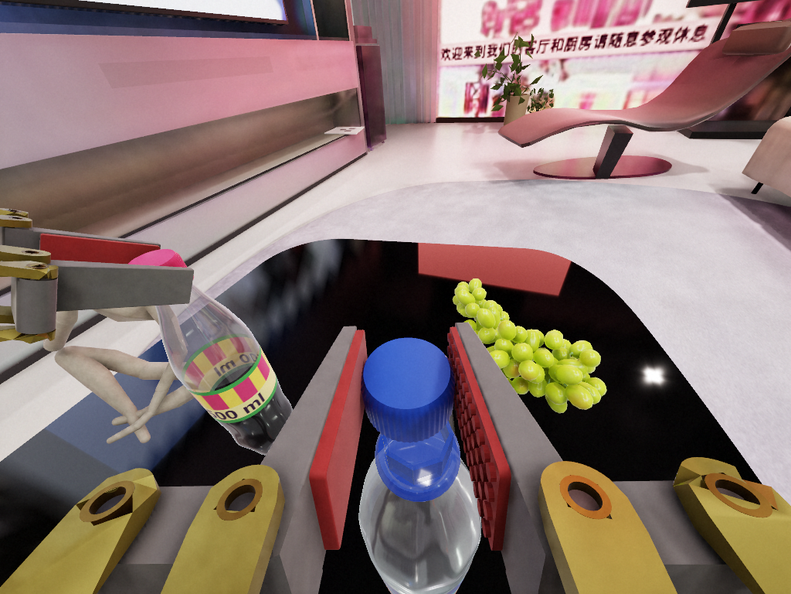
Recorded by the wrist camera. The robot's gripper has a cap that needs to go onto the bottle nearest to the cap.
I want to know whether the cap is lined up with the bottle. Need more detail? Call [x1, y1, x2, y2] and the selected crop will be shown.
[350, 320, 540, 510]
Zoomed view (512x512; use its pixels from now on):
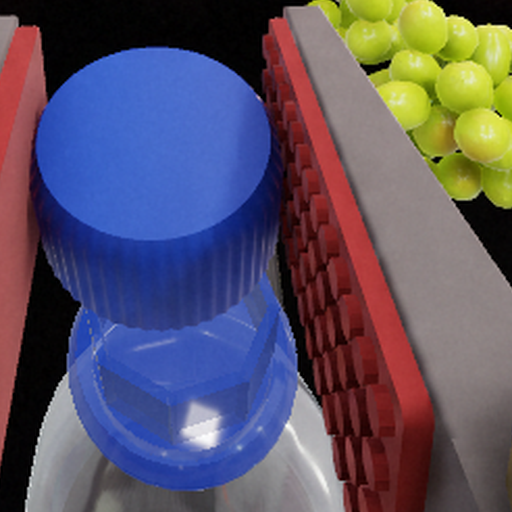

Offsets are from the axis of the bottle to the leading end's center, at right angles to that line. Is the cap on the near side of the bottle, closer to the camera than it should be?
No

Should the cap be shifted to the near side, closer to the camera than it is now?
Yes

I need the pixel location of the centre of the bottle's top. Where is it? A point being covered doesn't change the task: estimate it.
(178, 297)

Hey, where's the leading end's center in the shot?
(158, 211)

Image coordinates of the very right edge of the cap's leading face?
(277, 206)

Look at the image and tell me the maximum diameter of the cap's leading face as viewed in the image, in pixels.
238

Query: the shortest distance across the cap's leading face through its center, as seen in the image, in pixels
214

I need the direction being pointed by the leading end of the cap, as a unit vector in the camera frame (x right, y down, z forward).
[0.07, 0.79, 0.62]

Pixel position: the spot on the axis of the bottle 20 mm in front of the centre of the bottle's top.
(175, 210)

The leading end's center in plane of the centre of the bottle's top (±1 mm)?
No

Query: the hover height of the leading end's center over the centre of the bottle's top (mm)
7.2

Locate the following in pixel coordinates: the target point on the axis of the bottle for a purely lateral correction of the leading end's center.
(177, 268)

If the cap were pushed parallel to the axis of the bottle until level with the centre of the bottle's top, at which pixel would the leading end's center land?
(160, 241)
